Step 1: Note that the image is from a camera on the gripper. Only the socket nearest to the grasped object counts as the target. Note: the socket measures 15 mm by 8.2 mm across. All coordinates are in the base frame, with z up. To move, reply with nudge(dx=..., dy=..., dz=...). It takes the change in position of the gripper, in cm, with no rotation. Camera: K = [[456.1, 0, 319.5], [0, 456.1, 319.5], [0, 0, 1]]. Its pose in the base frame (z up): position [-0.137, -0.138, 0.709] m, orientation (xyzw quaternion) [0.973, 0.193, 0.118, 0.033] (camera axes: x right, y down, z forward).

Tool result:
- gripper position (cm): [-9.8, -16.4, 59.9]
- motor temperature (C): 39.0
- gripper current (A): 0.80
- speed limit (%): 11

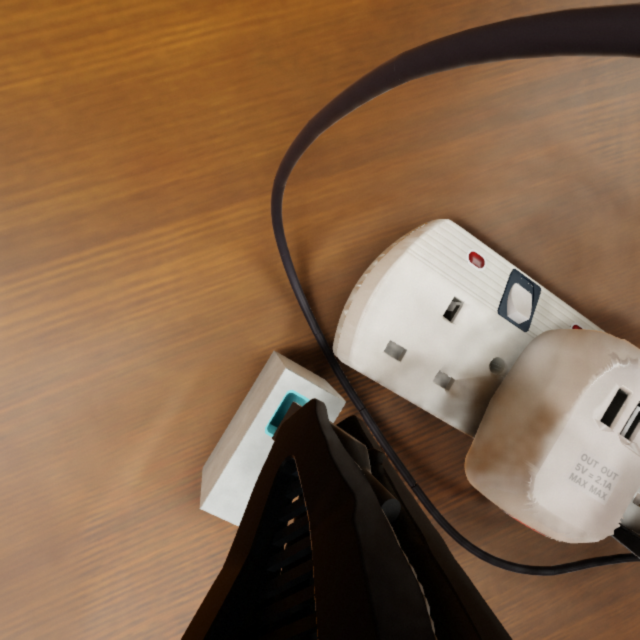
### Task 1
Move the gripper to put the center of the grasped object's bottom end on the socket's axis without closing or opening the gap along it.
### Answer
nudge(dx=0.4, dy=-0.3, dz=0.0)
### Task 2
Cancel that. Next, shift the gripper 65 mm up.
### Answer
nudge(dx=0.0, dy=0.0, dz=6.5)
